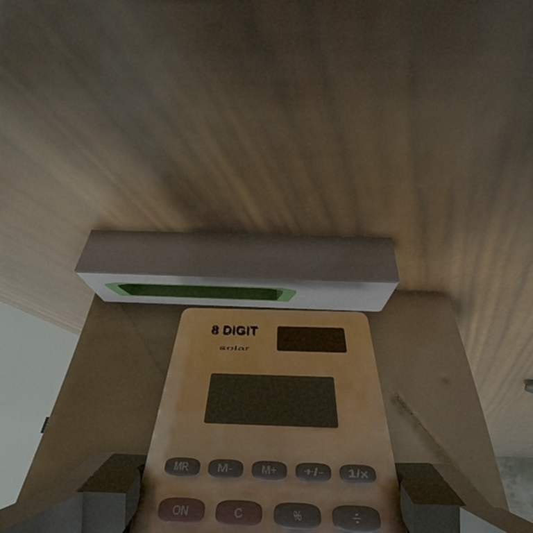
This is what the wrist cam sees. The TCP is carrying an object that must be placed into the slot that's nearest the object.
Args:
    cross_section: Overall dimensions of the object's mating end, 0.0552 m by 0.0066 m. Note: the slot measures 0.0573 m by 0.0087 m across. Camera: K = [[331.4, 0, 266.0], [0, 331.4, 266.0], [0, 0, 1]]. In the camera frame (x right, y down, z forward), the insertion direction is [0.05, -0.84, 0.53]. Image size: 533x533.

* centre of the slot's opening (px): [200, 292]
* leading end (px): [273, 312]
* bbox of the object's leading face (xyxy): [185, 306, 365, 319]
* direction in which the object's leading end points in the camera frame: [0.04, -0.76, 0.65]
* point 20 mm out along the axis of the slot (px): [190, 347]
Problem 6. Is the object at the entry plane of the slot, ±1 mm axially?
no
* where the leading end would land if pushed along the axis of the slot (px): [275, 281]
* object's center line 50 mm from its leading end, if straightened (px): [264, 517]
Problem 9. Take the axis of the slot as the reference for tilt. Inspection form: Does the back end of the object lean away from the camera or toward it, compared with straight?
The back end leans 8° toward the camera.
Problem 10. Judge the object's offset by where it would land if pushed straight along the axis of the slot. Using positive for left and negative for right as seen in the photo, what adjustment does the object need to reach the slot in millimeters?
+24.3 mm
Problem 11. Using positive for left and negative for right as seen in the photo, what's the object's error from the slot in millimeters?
-24.3 mm
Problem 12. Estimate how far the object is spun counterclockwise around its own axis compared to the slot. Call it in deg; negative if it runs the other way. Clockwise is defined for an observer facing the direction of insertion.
0
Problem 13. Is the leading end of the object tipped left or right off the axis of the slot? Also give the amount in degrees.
0 degrees
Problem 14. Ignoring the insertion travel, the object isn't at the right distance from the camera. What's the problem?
It's too close to the camera.
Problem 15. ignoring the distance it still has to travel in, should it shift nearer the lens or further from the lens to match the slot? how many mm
further from the lens, 13.2 mm
